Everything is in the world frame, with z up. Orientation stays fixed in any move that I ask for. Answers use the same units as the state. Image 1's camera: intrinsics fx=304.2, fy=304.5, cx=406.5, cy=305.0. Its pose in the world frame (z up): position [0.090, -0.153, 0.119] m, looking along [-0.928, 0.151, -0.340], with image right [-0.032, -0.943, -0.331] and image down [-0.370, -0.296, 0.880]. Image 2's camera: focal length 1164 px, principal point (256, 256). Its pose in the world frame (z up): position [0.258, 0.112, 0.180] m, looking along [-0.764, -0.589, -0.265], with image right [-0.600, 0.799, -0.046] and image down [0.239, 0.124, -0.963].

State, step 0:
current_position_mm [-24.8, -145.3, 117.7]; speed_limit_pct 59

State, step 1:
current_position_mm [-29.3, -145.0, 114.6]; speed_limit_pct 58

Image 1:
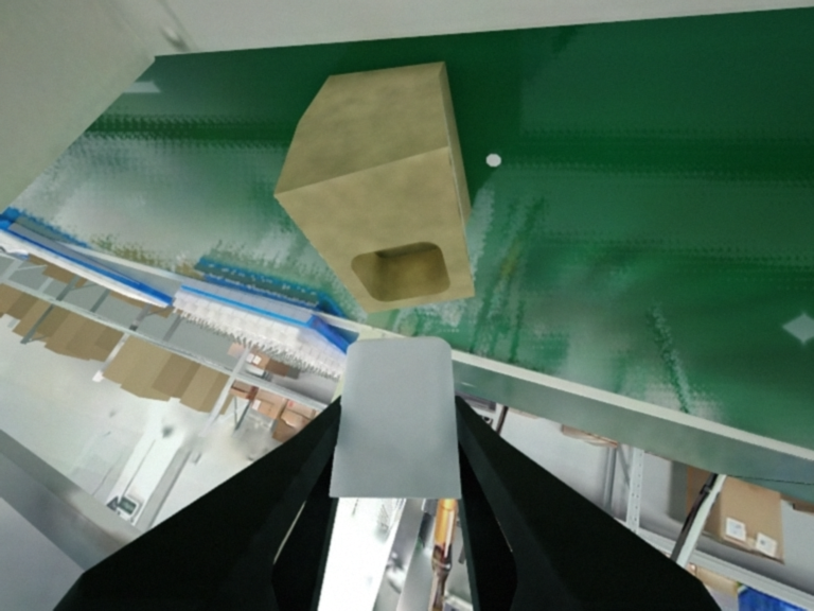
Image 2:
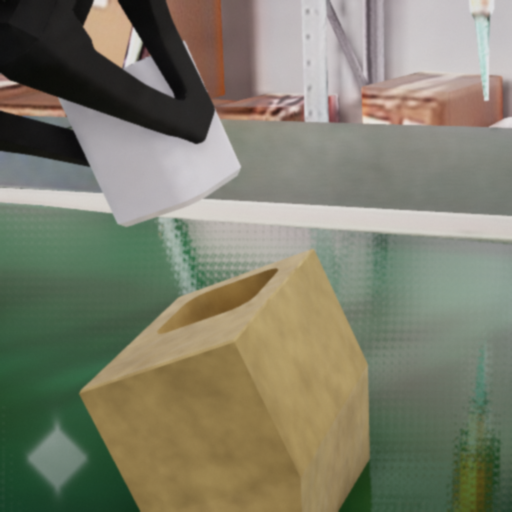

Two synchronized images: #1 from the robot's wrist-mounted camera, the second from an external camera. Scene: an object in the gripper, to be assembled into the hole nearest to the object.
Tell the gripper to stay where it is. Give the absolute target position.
[-29.3, -145.0, 114.6]
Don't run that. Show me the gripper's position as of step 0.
[-24.8, -145.3, 117.7]
